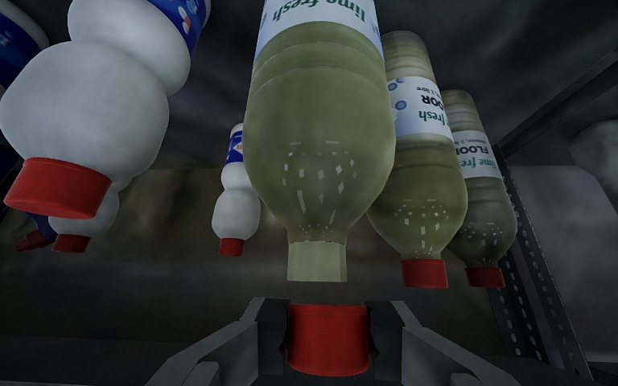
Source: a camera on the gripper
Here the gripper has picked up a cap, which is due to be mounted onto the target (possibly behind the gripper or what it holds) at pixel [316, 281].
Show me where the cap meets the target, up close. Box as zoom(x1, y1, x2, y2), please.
zoom(260, 230, 410, 380)
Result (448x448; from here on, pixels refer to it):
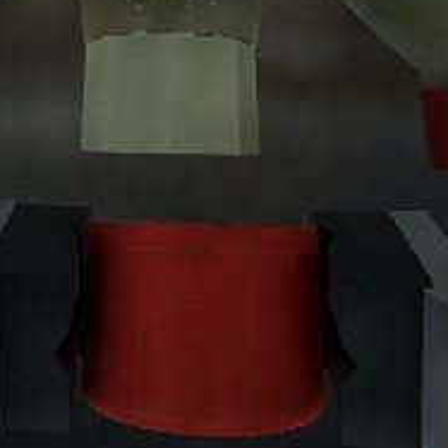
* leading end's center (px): [199, 223]
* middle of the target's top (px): [168, 152]
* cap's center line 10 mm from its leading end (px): [200, 312]
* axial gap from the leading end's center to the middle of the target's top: 8.6 mm
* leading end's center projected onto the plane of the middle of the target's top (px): [198, 153]
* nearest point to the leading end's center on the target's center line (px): [168, 221]

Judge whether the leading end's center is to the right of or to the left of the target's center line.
right

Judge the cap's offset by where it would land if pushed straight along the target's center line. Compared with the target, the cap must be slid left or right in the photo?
Left

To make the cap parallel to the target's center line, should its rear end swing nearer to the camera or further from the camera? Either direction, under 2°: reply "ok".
further

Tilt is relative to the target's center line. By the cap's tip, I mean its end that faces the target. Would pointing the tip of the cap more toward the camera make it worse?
No
